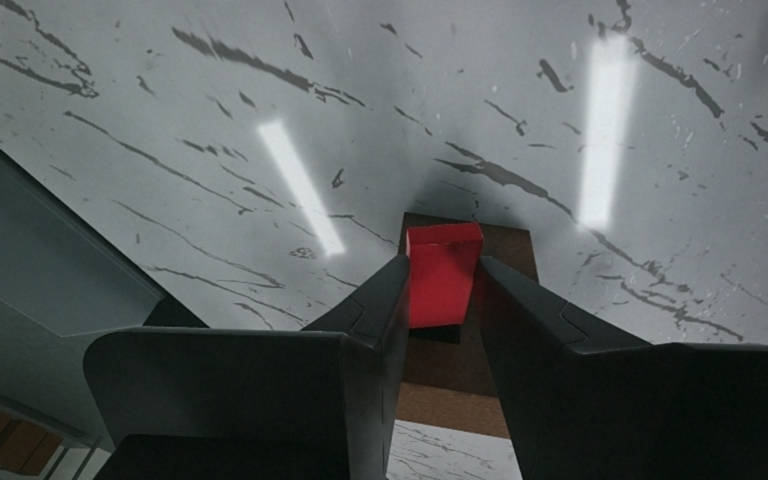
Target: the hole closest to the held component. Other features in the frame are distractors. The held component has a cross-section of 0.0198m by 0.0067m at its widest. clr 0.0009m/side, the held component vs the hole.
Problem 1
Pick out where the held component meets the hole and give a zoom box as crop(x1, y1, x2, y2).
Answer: crop(330, 160, 540, 370)
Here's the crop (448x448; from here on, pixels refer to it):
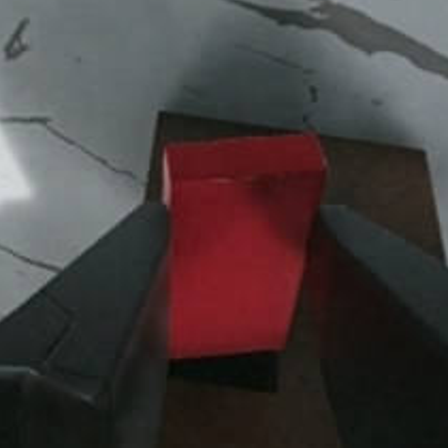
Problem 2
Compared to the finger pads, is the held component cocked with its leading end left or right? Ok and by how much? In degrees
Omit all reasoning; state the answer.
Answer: Left, 1°
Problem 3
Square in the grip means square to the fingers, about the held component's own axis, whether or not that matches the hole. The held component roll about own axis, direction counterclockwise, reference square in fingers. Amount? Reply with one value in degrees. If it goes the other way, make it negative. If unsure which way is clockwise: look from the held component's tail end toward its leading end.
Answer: 8
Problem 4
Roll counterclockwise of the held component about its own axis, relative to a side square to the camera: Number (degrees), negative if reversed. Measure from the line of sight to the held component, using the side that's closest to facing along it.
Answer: 17
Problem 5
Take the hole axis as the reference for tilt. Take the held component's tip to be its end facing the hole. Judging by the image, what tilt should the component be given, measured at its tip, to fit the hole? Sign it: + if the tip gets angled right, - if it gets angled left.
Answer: -4°
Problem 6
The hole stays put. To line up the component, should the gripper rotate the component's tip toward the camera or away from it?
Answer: Rotate the tip 4° toward the camera.
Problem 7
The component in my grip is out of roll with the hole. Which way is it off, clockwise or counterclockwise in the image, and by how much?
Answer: Counterclockwise, by 13°.
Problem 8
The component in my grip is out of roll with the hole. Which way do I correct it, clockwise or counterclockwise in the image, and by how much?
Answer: Clockwise, by 13°.
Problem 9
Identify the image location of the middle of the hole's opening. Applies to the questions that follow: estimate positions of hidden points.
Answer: (214, 362)
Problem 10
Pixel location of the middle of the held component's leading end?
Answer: (220, 337)
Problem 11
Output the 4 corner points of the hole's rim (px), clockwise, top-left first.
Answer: (154, 331), (277, 351), (277, 394), (149, 373)
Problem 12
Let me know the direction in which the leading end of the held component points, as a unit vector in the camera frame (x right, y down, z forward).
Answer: [0.03, 0.67, 0.74]
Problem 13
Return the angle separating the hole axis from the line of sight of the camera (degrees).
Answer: 33°
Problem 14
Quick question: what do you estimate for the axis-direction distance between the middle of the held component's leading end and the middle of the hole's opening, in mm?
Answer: 6.5 mm
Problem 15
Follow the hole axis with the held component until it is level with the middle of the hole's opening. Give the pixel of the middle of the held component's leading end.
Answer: (214, 359)
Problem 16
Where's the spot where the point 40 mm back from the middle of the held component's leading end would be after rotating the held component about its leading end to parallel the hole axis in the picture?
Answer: (270, 165)
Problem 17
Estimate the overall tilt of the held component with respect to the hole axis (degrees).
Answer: 6°
